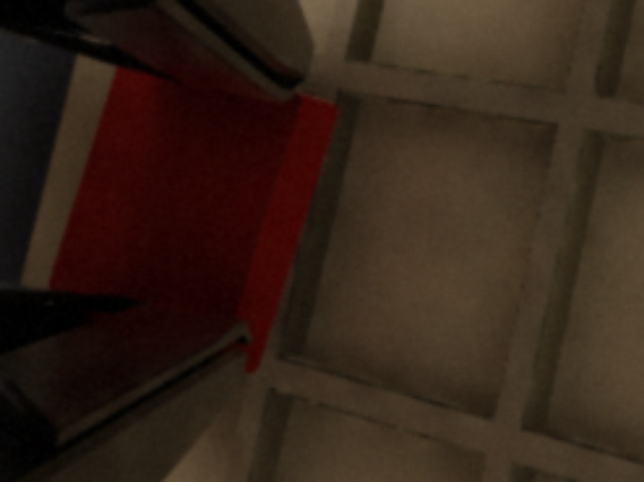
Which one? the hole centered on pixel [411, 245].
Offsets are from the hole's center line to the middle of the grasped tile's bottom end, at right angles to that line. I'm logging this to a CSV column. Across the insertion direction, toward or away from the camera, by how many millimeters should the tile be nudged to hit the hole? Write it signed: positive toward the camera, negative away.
16.7
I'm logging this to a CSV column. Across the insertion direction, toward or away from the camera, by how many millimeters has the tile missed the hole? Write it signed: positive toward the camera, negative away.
-16.7
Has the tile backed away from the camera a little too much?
Yes
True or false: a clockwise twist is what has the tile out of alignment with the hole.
True
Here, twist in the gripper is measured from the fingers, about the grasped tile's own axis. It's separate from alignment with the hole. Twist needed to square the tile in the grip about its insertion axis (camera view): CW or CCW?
CCW
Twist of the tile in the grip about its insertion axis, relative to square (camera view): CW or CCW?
CW
